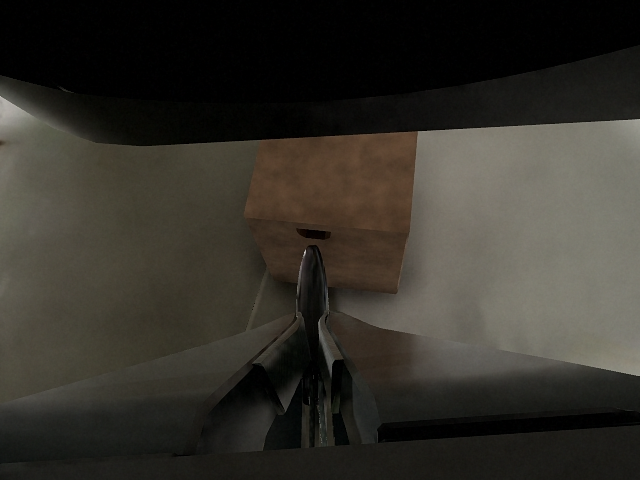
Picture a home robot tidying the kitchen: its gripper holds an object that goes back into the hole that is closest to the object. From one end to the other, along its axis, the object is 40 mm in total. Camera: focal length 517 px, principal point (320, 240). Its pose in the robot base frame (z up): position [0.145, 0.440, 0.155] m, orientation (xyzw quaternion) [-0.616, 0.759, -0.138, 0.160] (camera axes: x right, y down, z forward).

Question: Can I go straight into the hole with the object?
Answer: No. Tilt the object's back end 7 deg to the left and 15 deg away from the viewer, pivoting on its leading end. Move the object 3 mm toward the viewer. Then push it straight in.

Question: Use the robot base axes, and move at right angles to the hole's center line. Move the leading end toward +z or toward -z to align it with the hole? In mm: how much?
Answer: +z, 3 mm

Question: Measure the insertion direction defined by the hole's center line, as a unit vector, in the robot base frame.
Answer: [0.95, -0.33, 0.00]

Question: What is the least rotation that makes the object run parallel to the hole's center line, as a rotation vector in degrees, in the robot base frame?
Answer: [-4, -13, -9]
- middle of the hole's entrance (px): (314, 234)
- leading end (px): (312, 249)
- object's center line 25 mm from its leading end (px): (312, 340)
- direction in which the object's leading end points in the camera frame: [-0.01, -0.79, 0.61]
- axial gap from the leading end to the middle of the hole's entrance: 3 mm
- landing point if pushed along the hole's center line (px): (314, 239)
